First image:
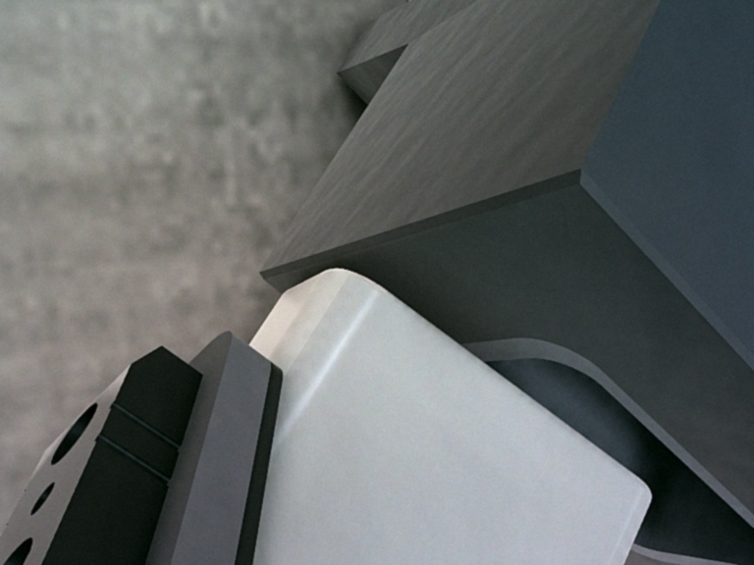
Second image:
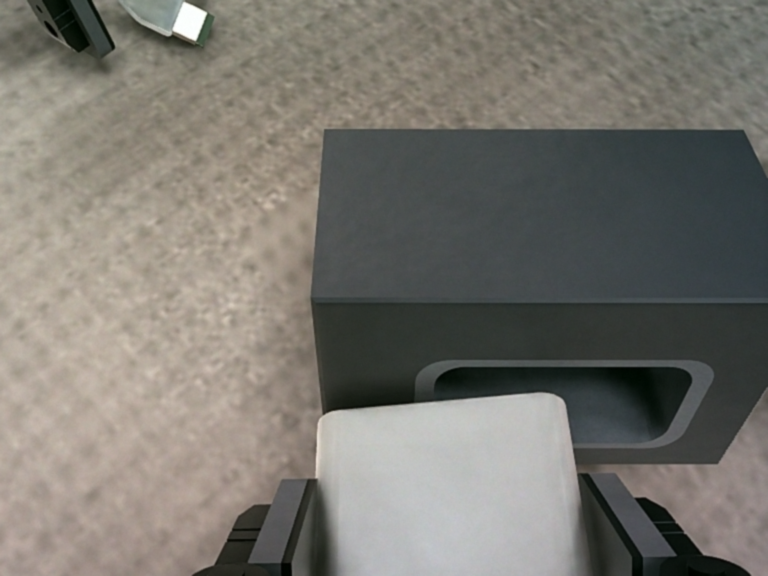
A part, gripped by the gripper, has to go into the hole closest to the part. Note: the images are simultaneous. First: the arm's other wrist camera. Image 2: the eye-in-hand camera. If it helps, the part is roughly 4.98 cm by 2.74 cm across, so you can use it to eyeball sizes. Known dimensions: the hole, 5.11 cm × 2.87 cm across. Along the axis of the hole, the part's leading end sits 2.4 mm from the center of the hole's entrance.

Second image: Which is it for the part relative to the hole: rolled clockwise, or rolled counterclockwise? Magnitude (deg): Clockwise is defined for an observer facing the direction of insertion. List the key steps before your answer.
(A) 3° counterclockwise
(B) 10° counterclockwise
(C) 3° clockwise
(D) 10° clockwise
Across its leading end, its midline runs from (327, 439) to (564, 419)
Matched to the hole, that would run from (324, 430) to (562, 428)
So it's rolled about 10° counterclockwise
Answer: B

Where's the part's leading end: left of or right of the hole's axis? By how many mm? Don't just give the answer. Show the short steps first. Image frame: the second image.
Leading end at (443, 429), hole at (555, 407)
Gap along the axis ≈ 2.4 mm
Pushed straight in, it lands at (443, 420)
Its miss has a component of 113.7 px left
Scale that way ≈ 4.82 px/mm
Offset = 113.7 / 4.82 = 23.6 mm
Answer: Left, 23.6 mm

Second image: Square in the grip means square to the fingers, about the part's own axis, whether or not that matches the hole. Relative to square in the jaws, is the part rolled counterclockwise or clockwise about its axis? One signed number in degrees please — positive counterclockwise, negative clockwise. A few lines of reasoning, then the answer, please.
Across its leading end, its midline runs from (327, 439) to (564, 419)
Square in the fingers, that would run from (324, 432) to (563, 426)
So it's rolled about 8° counterclockwise
Answer: 8

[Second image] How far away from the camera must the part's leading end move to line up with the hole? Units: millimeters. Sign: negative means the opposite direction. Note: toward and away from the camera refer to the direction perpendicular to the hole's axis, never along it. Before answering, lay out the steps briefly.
The second image: leading end at (443, 429), hole at (555, 407)
The first image: leading end at (462, 390), hole at (605, 469)
Let g be the gap along the axis, d the offset away from the second image's camera, and s the offset to the right in the second image
s ≈ -23.6 mm
In the second image it looks 1.4 mm out along the axis: 0.85 g + 0.53 d + 0.04 s = 1.4
In the first image it looks -19.6 mm across the axis (right is positive): -0.59 d + 0.81 s = -19.6
Solving: g = 2.2 mm, d = 0.8 mm
Answer: -0.8

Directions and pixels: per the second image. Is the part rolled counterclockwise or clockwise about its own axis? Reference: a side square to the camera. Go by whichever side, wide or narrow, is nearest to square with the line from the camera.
Counterclockwise

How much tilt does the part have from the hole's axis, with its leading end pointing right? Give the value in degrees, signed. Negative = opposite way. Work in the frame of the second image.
0

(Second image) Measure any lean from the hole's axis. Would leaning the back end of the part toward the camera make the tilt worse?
No

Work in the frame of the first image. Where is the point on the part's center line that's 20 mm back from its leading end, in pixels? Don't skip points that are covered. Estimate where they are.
(385, 530)

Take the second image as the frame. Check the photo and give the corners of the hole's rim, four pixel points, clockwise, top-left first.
(435, 366), (700, 366), (661, 443), (429, 443)

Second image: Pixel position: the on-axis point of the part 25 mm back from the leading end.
(450, 550)

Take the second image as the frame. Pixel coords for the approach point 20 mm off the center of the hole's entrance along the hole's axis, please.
(571, 497)

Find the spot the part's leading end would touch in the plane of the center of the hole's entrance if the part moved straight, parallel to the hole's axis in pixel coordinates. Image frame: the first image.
(469, 374)
